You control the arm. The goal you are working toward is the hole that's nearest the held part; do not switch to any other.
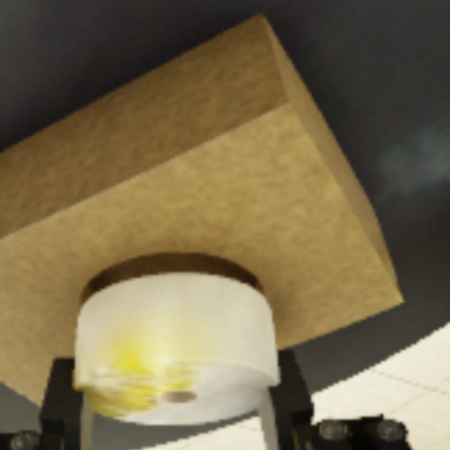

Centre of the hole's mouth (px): (173, 310)
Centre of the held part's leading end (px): (174, 319)
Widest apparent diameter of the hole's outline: 188 px
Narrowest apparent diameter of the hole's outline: 105 px
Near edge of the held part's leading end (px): (173, 271)
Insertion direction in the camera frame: [0.01, -0.59, 0.80]
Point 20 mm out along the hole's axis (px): (174, 388)
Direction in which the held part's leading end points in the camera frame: [-0.01, -0.70, 0.71]
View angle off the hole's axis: 55°
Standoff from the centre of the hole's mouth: 5 mm
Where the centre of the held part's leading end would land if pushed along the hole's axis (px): (174, 302)
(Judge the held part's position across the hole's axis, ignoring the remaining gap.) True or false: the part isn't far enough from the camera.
True
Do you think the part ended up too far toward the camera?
Yes
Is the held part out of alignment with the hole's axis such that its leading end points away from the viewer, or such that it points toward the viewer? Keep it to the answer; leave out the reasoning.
Toward
